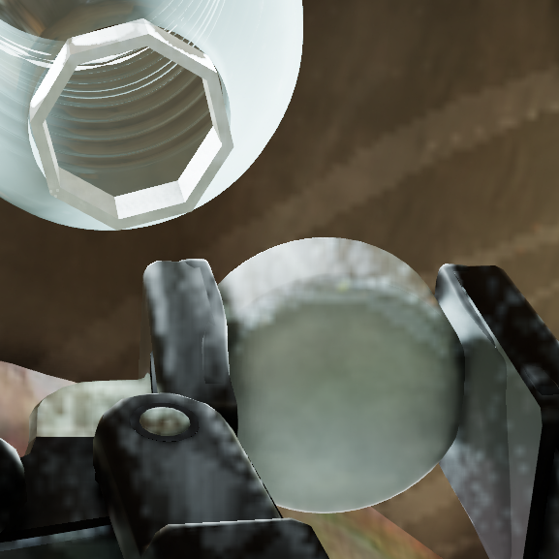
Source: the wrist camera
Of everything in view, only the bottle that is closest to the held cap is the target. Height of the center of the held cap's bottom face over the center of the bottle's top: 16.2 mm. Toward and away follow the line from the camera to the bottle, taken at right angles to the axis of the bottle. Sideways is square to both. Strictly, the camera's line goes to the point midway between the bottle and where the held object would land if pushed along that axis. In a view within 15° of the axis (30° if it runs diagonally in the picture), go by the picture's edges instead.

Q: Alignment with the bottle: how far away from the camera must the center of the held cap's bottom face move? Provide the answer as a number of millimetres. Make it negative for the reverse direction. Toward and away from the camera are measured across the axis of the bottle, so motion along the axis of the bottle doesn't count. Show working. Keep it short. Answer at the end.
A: Leading end at (315, 354), bottle at (132, 134)
Gap along the axis ≈ 16.2 mm
Pushed straight on, it lands at (292, 299)
Its miss has a component of 207.5 px further from the camera
Scale that way ≈ 7.57 px/mm
Offset = 207.5 / 7.57 = 27.4 mm
=> -27.4
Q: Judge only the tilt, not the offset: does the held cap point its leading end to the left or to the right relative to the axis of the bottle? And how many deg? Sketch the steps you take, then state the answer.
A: Leading end at (315, 354)
10 mm back along its center line: (331, 395)
If it were straight, that would be at (332, 393)
The difference has a component of 2.0 px to the left
At about 9.3 px/mm, that's 2.0 / 9.3 = 0.2 mm
Its tail end leans asin(0.2 / 10) = 1° that way, so its leading end points to the right
=> Right, 1°
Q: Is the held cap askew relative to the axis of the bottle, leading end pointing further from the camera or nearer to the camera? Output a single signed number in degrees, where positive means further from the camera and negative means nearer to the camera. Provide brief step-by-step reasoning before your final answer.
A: Leading end at (315, 354)
10 mm back along its center line: (331, 395)
If it were straight, that would be at (332, 393)
The difference has a component of 1.7 px further from the camera
At about 8.08 px/mm, that's 1.7 / 8.08 = 0.2 mm
Its tail end leans asin(0.2 / 10) = 1° that way, so its leading end points nearer to the camera
=> -1
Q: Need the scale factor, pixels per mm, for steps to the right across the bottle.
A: 8.4
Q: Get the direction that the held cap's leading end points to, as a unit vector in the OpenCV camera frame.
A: [0.02, -0.40, 0.91]
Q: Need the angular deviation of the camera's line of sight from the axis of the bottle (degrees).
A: 17°
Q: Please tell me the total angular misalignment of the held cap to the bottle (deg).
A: 2°
